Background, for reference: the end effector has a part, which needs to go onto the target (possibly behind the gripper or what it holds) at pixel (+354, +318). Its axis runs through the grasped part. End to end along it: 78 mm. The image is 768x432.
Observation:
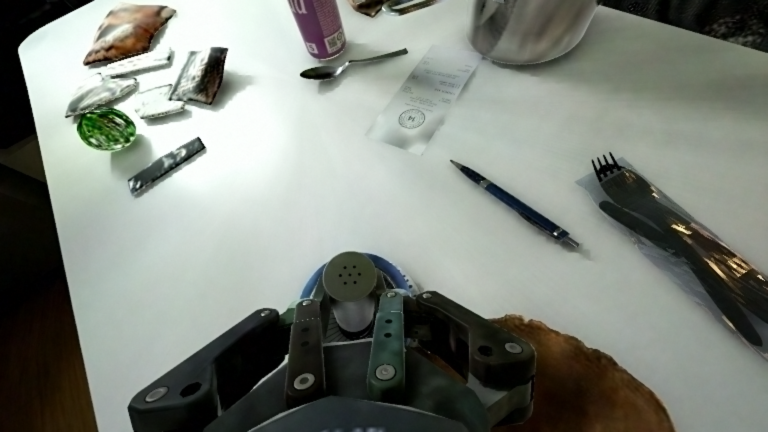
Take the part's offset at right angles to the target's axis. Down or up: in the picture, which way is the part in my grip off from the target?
up
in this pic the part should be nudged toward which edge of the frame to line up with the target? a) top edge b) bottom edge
b
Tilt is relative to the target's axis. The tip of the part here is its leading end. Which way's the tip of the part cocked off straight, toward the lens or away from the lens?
Away
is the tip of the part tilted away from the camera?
yes
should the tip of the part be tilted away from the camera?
no
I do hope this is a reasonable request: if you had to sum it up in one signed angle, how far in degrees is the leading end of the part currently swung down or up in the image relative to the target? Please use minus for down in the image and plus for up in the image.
-12°
